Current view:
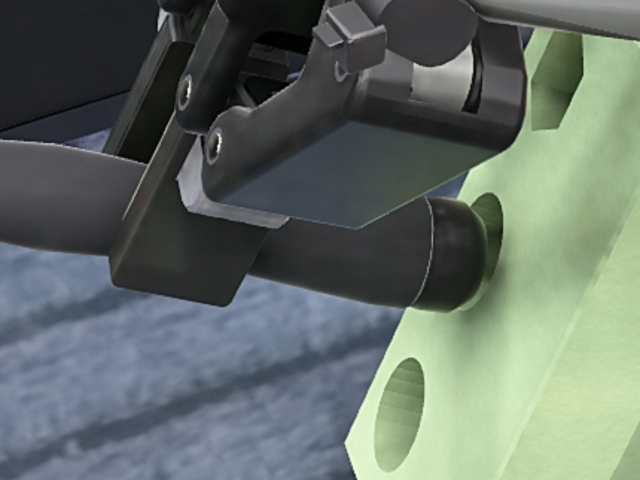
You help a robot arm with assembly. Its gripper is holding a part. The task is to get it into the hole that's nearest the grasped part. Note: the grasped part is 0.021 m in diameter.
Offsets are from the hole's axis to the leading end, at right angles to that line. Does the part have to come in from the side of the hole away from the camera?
No
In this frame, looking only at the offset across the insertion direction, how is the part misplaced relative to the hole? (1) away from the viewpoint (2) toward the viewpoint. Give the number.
2
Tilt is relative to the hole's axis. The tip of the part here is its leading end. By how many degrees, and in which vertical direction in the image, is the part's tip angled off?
6° up
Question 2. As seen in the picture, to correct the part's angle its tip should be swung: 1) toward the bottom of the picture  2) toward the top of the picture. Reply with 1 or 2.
1
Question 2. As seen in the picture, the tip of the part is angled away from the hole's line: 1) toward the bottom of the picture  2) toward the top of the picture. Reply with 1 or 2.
2
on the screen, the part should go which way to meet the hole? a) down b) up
b
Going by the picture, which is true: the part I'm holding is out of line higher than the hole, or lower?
lower
